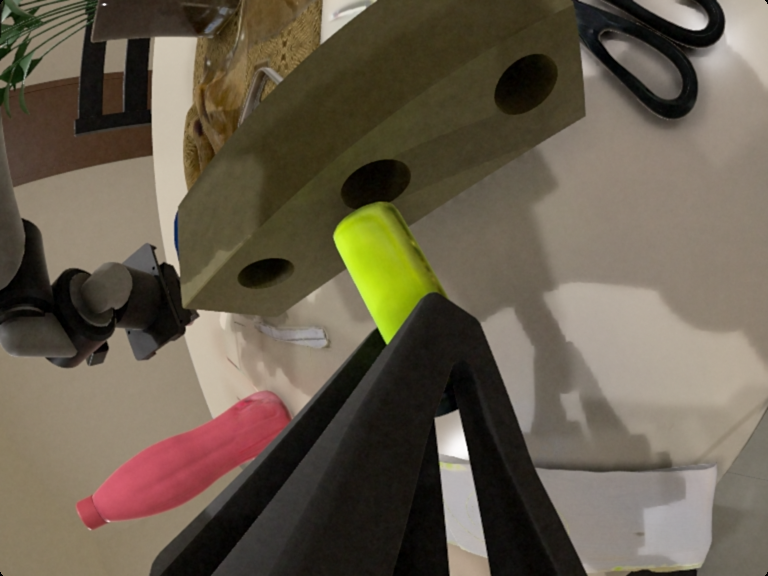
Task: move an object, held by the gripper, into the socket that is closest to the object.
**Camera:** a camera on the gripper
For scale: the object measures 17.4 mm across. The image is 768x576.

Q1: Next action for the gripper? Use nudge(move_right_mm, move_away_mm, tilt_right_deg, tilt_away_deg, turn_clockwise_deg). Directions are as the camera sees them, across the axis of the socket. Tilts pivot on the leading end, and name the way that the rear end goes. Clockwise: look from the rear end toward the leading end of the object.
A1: nudge(6.4, -2.2, -6, -10, 0)
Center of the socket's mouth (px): x=376, y=186
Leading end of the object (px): x=363, y=220
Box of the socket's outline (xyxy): [340, 159, 411, 210]
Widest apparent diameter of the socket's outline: 75 px
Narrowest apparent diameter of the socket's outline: 45 px
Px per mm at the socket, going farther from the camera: 2.4
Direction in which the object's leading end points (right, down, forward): [-0.46, -0.87, 0.19]
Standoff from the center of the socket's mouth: 7 mm
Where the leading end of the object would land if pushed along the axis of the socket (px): x=355, y=200
